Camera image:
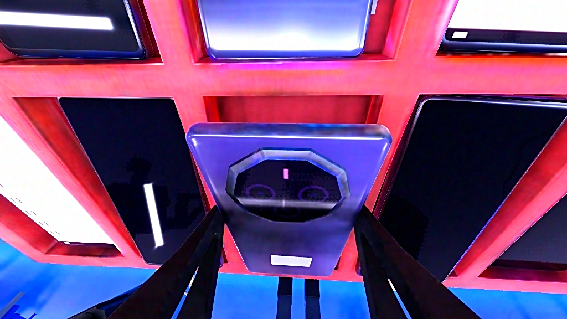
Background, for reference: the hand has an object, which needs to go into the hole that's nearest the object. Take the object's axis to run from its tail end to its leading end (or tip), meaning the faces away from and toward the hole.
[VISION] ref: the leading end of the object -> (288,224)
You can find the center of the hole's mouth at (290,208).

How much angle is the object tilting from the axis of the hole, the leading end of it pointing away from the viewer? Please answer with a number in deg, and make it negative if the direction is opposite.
-11

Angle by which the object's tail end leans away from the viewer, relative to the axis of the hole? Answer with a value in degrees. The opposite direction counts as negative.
+11

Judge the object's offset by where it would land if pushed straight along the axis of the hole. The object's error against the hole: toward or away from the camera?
Toward

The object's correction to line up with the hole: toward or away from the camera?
Away

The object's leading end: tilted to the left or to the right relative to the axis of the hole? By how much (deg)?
Left, 1 degree

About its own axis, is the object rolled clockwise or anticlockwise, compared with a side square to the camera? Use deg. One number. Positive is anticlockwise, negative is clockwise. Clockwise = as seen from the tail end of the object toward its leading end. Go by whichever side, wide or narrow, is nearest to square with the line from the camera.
+2

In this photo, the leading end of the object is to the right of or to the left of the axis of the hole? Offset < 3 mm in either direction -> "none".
none

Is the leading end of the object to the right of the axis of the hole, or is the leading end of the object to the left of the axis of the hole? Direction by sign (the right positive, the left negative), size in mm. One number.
-1
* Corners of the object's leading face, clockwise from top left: (188,120), (390,122), (330,267), (249,263)
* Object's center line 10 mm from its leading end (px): (288,239)
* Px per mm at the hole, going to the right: 1.4
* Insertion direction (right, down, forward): [0.07, -0.57, 0.82]
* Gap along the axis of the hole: 16 mm
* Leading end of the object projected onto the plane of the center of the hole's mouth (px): (289,206)
